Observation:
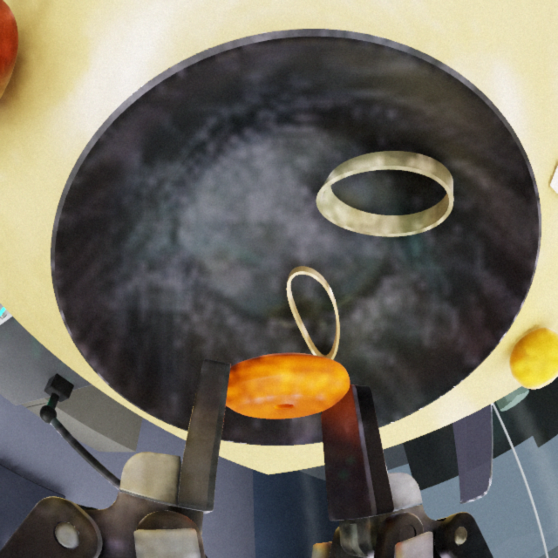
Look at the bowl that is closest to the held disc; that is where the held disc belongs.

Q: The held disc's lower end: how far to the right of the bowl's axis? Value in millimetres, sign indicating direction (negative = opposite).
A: -12.5

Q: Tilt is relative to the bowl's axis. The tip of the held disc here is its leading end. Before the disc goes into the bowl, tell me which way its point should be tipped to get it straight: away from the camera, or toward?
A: Away

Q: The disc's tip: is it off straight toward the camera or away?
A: Toward, by 10°.

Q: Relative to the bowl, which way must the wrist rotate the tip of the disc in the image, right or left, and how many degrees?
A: Left, 2 degrees
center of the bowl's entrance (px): (321, 357)
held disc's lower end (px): (282, 372)
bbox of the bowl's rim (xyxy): [57, 39, 538, 442]
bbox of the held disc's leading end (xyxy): [229, 348, 335, 388]
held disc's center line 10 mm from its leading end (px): (284, 402)
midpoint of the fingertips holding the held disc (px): (283, 388)
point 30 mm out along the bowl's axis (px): (337, 446)
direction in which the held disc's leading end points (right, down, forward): [-0.05, -0.74, 0.67]
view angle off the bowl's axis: 55°
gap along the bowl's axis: 4.1 mm
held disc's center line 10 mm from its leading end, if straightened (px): (285, 400)
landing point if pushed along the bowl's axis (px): (282, 361)
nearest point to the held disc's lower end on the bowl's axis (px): (323, 367)
